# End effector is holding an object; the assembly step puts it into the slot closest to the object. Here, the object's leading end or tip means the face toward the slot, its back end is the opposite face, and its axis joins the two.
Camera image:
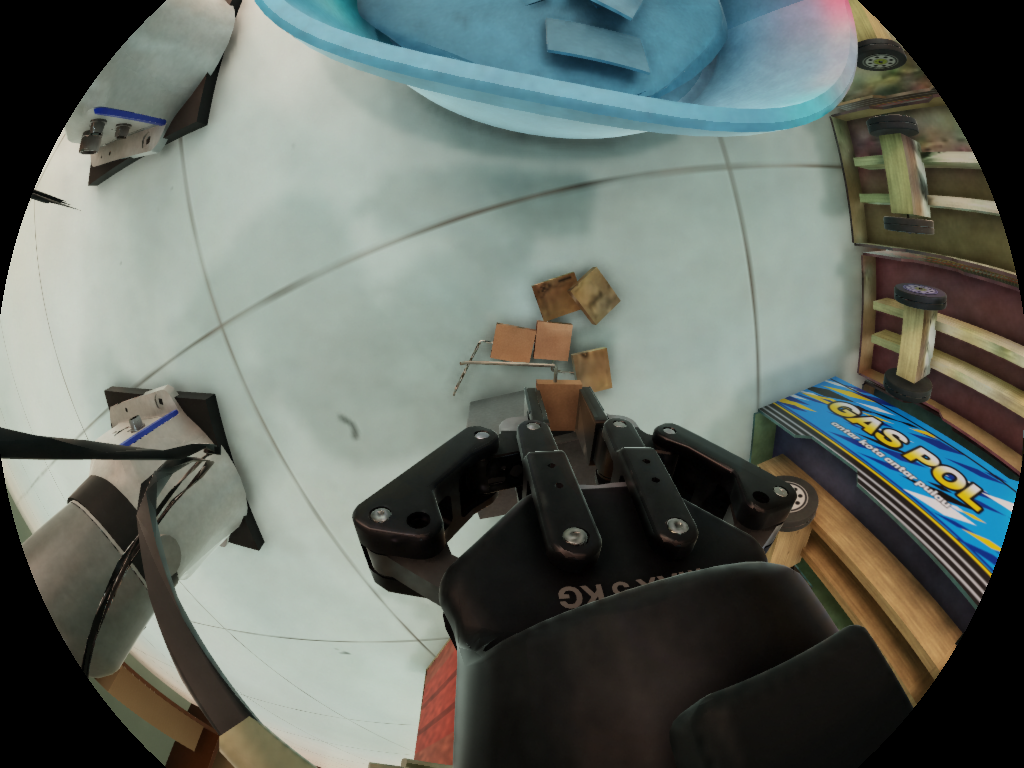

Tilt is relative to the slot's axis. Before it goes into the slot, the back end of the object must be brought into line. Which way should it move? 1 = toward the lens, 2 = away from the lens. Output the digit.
2

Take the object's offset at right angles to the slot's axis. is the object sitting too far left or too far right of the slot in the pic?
too far right

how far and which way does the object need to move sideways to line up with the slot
2 mm left

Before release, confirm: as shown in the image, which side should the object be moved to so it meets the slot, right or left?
Left

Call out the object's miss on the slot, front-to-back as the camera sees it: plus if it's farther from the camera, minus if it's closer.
-5 mm

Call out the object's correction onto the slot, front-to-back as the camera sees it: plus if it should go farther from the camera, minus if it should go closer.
+5 mm

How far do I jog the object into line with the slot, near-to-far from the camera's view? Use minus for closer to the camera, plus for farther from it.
+5 mm

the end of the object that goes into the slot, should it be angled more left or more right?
right

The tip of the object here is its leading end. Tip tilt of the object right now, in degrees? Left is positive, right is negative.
+14°

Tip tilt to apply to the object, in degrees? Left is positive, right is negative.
-14°
